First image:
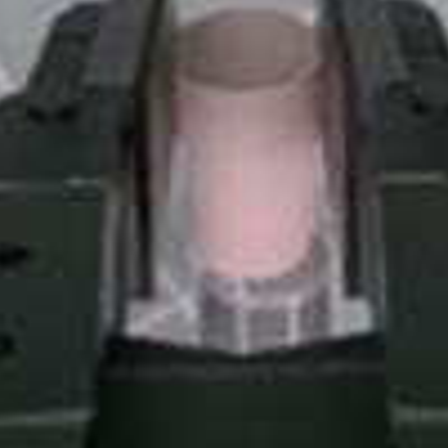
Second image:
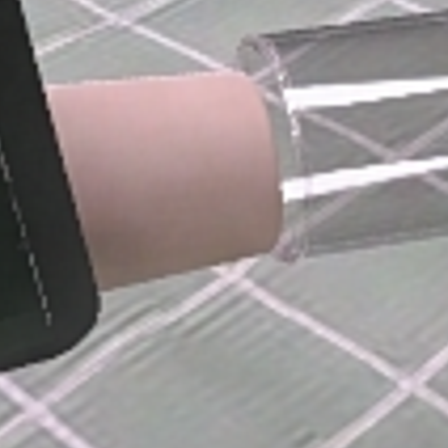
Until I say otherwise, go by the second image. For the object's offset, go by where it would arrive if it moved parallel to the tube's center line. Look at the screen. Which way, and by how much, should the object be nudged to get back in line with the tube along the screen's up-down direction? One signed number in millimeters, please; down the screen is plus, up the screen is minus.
-1 mm
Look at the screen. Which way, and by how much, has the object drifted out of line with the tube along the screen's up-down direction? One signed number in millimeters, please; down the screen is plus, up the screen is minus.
+1 mm
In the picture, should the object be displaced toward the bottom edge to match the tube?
No
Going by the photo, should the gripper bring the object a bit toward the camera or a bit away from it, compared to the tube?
A bit away from the camera, 2 mm.
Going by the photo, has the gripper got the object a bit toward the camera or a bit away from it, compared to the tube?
A bit toward the camera, 2 mm.
